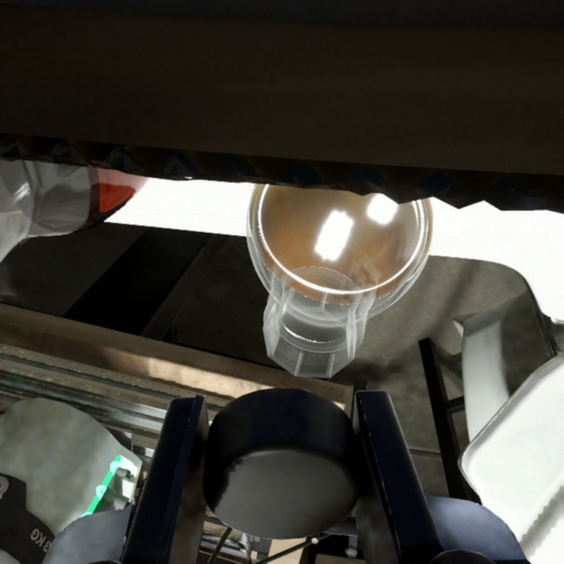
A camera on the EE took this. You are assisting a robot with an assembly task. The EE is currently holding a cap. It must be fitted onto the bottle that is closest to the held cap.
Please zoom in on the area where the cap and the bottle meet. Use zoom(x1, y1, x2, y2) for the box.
zoom(110, 250, 400, 540)
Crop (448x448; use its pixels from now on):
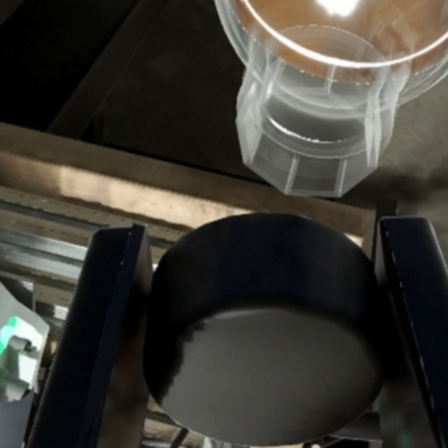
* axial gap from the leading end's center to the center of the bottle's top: 31.8 mm
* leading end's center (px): (265, 293)

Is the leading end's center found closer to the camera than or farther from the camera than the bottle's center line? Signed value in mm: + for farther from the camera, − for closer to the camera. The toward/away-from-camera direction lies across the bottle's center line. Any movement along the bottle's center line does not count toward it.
-0.3
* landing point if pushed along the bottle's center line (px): (303, 142)
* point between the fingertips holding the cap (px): (261, 269)
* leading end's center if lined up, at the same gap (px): (267, 295)
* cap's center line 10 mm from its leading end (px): (265, 359)

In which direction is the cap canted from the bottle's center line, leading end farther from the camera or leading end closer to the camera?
farther

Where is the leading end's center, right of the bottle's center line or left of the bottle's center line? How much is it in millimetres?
left, 0.4 mm
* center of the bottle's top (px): (305, 144)
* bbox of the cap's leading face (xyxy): [152, 210, 378, 363]
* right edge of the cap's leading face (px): (375, 305)
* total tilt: 12 deg
